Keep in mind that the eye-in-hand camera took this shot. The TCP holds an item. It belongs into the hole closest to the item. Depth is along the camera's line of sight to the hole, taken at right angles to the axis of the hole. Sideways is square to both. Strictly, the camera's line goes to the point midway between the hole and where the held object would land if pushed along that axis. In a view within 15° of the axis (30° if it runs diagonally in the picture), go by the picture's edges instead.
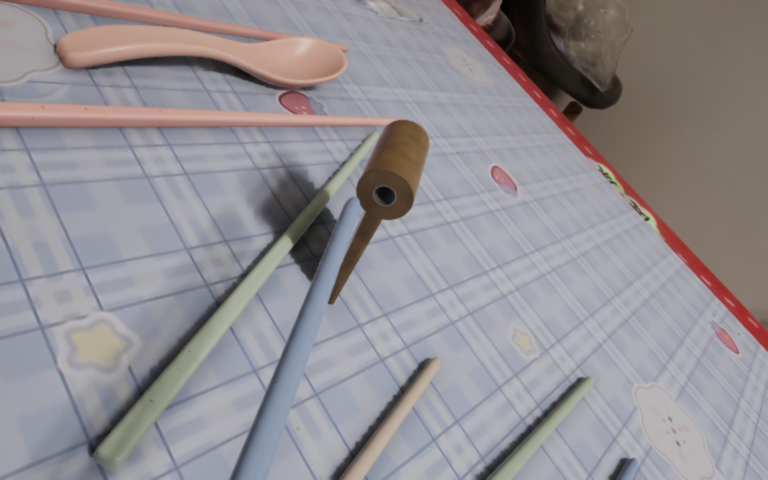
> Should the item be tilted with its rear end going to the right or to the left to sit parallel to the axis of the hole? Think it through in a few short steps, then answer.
Leading end at [355, 198]
50 mm back along its center line: [313, 309]
If it were straight, that would be at [305, 305]
The difference has a component of 7.8 px to the right
At about 4.12 px/mm, that's 7.8 / 4.12 = 1.9 mm
Its rear end leans asin(1.9 / 50) = 2° that way, so its leading end points to the left
=> left

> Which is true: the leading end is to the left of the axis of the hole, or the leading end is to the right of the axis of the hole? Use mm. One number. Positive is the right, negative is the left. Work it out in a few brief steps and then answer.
Leading end at [355, 198], hole at [384, 195]
Gap along the axis ≈ 8.3 mm
Pushed straight in, it lands at [361, 185]
Its miss has a component of 25.3 px to the left
Scale that way ≈ 3.0 px/mm
Offset = 25.3 / 3.0 = 8.4 mm
=> -8.4

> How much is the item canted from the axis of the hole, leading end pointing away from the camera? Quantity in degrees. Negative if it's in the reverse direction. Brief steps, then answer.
Leading end at [355, 198]
50 mm back along its center line: [313, 309]
If it were straight, that would be at [305, 305]
The difference has a component of 0.3 px further from the camera
At about 2.77 px/mm, that's 0.3 / 2.77 = 0.1 mm
Its rear end leans asin(0.1 / 50) = 0° that way
=> 0

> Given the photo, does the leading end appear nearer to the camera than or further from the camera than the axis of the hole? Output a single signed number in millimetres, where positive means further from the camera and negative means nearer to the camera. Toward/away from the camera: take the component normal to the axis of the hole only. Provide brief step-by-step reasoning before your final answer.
Leading end at [355, 198], hole at [384, 195]
Gap along the axis ≈ 8.3 mm
Pushed straight in, it lands at [361, 185]
Its miss has a component of 0.6 px nearer to the camera
Scale that way ≈ 2.51 px/mm
Offset = 0.6 / 2.51 = 0.2 mm
=> -0.2
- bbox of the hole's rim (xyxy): [373, 186, 395, 205]
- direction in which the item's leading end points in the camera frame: [0.16, -0.60, 0.78]
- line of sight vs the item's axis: 35°
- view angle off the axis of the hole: 34°
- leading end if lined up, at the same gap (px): [379, 209]
